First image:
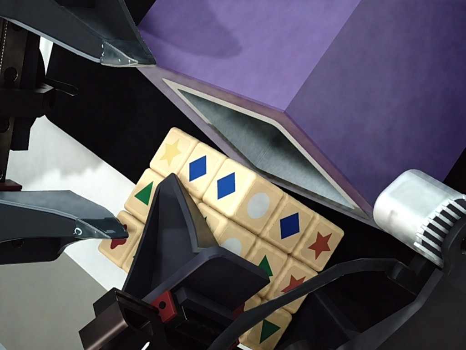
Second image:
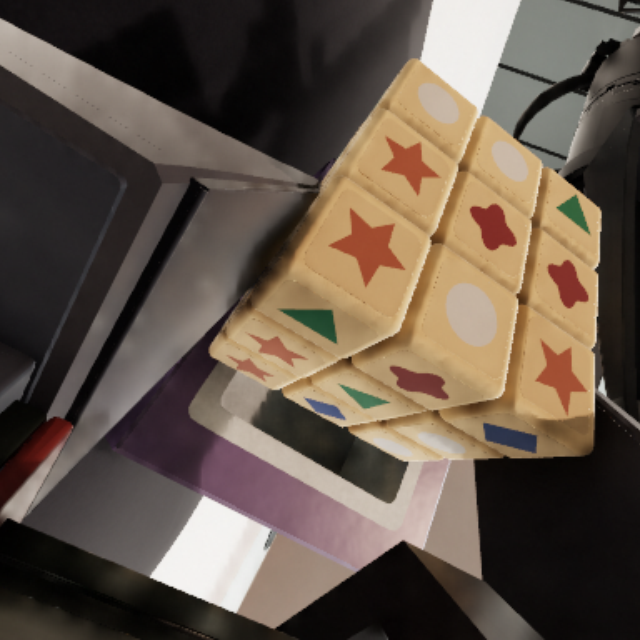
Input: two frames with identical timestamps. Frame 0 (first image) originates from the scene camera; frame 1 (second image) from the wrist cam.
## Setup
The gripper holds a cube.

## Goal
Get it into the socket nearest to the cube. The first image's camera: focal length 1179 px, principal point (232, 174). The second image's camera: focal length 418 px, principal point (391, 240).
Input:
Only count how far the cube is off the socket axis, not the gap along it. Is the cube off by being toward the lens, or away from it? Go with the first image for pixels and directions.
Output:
Away from the lens, 13 mm.
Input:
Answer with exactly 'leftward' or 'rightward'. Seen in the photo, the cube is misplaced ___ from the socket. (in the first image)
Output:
rightward
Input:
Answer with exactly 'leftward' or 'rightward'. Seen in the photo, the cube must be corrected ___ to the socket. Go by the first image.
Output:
leftward
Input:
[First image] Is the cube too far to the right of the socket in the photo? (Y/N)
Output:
Y
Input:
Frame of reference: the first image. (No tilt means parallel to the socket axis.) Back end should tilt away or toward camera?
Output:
toward
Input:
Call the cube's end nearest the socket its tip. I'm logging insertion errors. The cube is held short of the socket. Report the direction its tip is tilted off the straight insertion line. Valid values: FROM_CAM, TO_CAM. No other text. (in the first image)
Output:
TO_CAM
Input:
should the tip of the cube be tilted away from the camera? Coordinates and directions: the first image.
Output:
yes
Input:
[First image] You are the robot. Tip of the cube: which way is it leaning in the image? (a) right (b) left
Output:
b
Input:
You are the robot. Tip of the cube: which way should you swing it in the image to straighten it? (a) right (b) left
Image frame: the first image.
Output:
a
